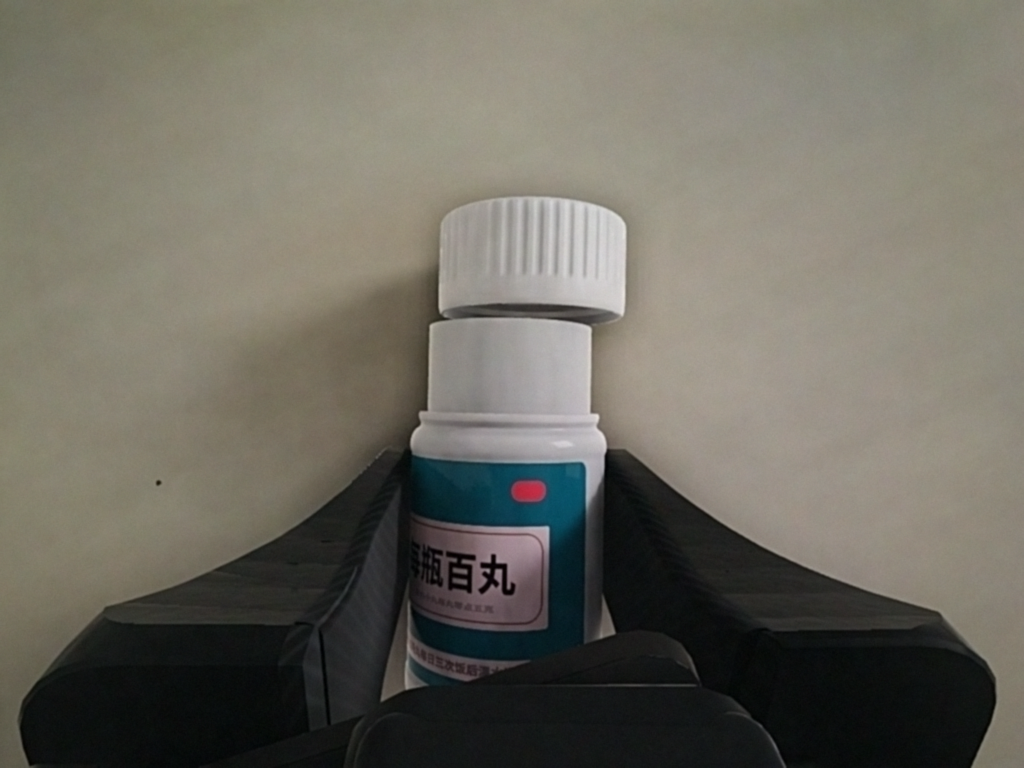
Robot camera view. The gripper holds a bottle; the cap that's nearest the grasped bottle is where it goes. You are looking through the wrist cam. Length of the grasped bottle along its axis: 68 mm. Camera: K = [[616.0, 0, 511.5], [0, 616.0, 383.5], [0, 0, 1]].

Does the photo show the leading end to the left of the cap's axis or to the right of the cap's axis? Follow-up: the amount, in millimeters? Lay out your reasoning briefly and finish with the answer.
Leading end at (510, 328), cap at (531, 316)
Gap along the axis ≈ 2.7 mm
Pushed straight in, it lands at (510, 314)
Its miss has a component of 20.2 px to the left
Scale that way ≈ 5.22 px/mm
Offset = 20.2 / 5.22 = 3.9 mm
Answer: Left, 3.9 mm

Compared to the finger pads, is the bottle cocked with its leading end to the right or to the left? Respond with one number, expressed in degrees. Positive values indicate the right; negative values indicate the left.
0

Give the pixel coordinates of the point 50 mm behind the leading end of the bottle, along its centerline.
(505, 594)

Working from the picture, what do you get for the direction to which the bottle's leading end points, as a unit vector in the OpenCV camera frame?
[0.02, -1.00, 0.03]

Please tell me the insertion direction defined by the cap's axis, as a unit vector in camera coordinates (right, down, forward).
[0.02, -1.00, 0.02]
